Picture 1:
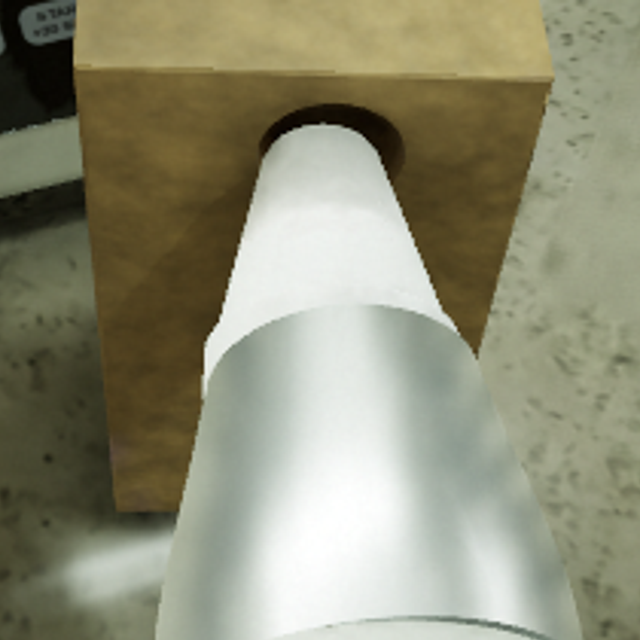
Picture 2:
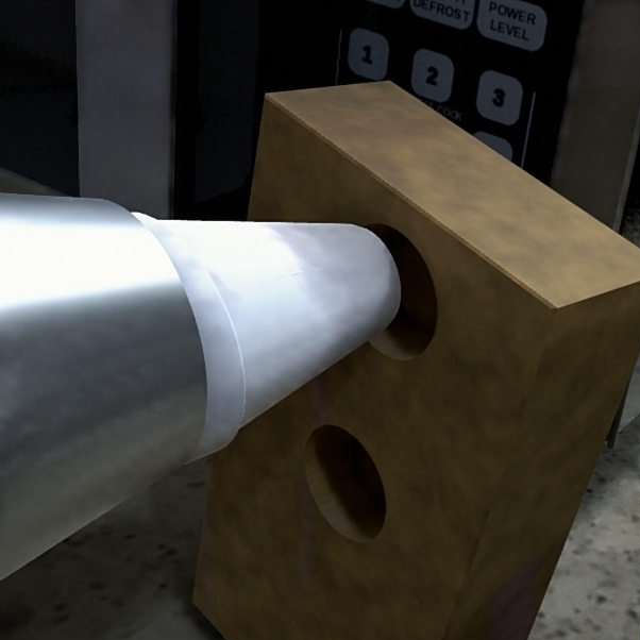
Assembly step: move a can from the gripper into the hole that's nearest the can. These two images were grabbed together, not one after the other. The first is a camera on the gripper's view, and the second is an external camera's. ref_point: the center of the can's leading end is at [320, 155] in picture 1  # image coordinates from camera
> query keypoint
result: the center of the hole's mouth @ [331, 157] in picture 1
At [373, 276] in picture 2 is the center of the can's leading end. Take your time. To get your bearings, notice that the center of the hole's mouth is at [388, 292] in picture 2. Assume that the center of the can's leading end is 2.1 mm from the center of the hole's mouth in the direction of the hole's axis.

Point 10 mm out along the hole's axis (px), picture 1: [335, 204]
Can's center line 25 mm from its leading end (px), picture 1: [329, 281]
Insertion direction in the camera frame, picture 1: [-0.07, -0.84, 0.54]
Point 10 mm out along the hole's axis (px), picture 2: [341, 305]
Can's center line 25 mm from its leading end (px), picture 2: [246, 310]
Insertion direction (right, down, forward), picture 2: [0.66, -0.28, 0.70]
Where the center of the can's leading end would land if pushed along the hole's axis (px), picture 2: [383, 274]
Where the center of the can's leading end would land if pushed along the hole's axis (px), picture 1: [319, 146]
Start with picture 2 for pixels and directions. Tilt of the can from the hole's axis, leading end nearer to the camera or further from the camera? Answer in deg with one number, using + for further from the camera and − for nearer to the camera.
0
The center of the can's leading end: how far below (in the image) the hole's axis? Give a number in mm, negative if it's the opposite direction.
-3.1
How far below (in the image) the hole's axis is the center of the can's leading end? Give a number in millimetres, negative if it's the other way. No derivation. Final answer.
-3.1
